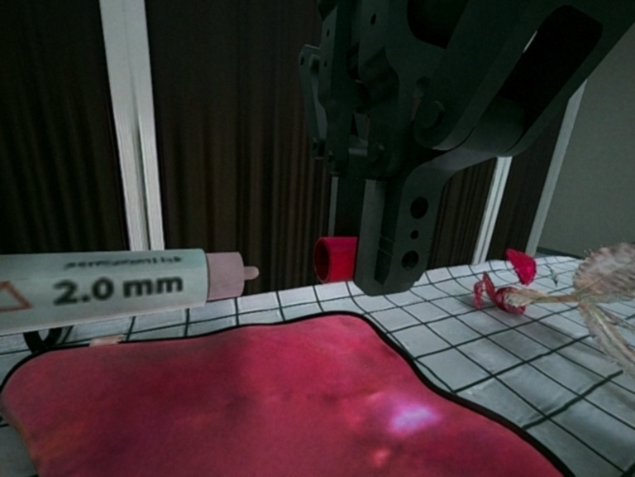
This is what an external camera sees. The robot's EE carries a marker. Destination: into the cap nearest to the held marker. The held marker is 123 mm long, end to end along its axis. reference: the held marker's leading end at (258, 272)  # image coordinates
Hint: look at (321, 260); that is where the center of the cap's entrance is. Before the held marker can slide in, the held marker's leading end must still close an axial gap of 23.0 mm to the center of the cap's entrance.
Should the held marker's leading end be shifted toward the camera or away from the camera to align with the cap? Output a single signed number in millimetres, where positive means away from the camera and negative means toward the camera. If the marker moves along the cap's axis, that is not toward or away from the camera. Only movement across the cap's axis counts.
5
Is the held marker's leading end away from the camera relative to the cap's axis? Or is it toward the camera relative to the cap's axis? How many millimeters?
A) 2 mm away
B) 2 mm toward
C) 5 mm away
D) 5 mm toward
D
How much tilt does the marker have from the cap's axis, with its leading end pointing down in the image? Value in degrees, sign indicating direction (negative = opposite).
0
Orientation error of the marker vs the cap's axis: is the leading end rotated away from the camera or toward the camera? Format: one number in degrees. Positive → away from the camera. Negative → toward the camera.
12
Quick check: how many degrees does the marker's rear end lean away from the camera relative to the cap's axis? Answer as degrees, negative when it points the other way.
-12
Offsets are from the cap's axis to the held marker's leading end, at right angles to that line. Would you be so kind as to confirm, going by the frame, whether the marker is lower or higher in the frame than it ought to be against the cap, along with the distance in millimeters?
Lower, 2 mm
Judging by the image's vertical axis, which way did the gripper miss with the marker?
Down
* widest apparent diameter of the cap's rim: 39 px
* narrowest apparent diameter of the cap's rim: 15 px
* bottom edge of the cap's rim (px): (323, 280)
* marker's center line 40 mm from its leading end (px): (77, 287)
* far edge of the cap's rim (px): (314, 261)
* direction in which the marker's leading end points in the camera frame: [0.84, -0.01, 0.54]
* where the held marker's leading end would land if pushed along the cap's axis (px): (327, 266)
